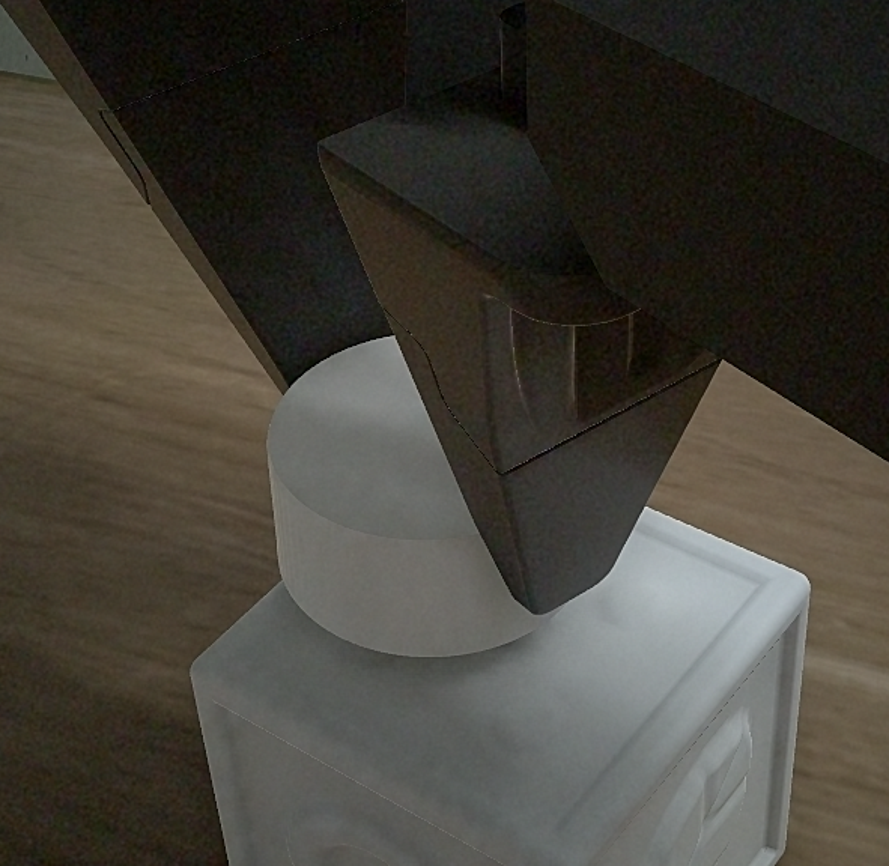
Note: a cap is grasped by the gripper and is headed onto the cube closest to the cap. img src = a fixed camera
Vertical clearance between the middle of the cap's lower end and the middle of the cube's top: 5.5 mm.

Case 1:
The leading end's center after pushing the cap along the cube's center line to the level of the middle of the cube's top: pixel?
(436, 577)
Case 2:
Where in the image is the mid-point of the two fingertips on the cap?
(432, 496)
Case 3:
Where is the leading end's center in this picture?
(433, 544)
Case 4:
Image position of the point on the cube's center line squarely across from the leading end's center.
(499, 586)
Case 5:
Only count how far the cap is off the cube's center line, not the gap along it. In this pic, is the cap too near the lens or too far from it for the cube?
Too far
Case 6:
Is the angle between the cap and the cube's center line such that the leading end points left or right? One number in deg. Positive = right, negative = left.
-1
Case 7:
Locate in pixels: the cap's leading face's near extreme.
(438, 658)
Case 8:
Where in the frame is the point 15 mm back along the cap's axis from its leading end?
(429, 447)
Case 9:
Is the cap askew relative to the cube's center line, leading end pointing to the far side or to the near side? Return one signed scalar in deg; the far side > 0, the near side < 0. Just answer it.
0
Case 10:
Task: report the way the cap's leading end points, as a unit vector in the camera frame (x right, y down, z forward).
[0.05, 0.76, 0.64]
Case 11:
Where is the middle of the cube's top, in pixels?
(501, 619)
